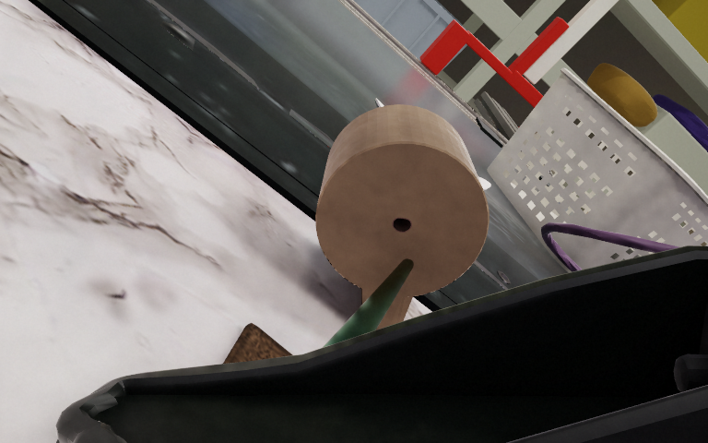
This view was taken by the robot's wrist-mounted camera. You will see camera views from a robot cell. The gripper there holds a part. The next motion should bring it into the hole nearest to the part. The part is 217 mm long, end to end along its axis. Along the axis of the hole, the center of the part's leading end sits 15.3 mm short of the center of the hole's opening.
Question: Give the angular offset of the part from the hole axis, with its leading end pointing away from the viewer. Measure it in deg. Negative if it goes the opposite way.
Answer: 11

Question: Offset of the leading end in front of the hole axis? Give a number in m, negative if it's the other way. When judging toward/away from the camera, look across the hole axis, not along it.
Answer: -0.003

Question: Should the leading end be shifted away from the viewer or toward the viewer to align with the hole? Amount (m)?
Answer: 0.003 m toward
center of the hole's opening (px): x=401, y=225
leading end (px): x=409, y=262
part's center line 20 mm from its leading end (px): x=388, y=292
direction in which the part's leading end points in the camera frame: [0.31, -0.27, 0.91]
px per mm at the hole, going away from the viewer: 3.4
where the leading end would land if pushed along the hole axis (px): x=406, y=233
